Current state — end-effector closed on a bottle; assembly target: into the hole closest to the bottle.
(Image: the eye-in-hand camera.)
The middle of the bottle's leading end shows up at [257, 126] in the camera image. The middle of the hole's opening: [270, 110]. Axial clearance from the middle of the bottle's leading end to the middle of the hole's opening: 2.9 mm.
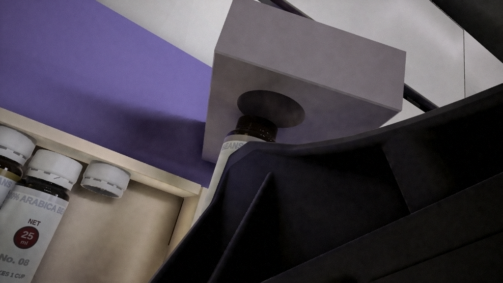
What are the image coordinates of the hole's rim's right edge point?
[304, 119]

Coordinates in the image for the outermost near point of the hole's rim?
[276, 92]

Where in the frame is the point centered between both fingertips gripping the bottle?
[260, 164]

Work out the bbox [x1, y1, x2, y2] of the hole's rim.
[237, 90, 305, 127]

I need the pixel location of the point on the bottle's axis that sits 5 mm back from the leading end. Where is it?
[254, 135]

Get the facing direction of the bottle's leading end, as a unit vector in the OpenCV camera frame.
[0.26, -0.88, 0.39]

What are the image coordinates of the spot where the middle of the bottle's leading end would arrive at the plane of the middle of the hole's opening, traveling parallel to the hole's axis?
[259, 120]

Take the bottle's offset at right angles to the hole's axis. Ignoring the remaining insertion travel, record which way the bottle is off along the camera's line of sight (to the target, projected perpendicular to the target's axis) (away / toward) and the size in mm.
Away, 11.0 mm

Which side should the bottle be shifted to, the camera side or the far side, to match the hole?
The camera side, 11.0 mm.

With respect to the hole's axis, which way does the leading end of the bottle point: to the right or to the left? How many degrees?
Right, 1 degree
